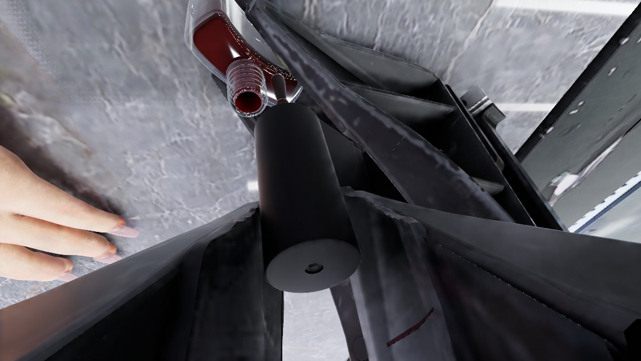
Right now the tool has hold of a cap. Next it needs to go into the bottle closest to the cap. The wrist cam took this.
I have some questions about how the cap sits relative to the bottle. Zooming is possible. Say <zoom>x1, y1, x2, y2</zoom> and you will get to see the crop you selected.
<zoom>170, 30, 340, 200</zoom>
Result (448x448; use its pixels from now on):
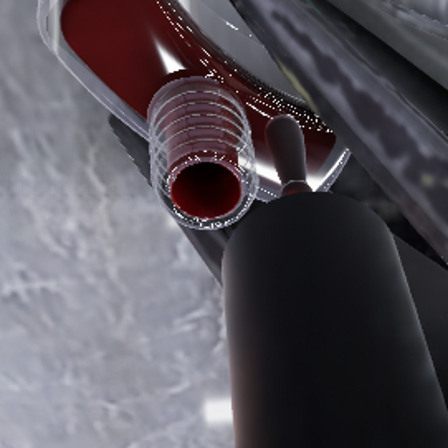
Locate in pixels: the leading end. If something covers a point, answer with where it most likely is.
(282, 128)
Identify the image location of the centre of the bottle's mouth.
(206, 191)
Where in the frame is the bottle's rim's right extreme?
(239, 188)
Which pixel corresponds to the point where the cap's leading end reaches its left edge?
(263, 130)
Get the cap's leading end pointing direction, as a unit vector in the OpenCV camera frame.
[-0.18, -0.69, 0.70]
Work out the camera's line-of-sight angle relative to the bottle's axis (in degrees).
37 deg
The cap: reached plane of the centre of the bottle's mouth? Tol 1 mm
Yes
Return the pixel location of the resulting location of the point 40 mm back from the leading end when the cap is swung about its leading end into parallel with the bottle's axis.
(331, 424)
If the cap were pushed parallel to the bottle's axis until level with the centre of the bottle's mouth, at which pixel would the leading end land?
(281, 124)
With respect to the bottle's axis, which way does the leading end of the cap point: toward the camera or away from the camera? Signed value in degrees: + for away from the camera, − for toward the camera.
6
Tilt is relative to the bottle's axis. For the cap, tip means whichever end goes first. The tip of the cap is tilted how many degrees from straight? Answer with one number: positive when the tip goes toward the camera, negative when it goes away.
-6°
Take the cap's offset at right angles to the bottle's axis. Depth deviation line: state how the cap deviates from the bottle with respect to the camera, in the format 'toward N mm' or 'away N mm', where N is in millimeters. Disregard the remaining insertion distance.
toward 8 mm
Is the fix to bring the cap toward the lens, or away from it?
Away from the lens, 8 mm.
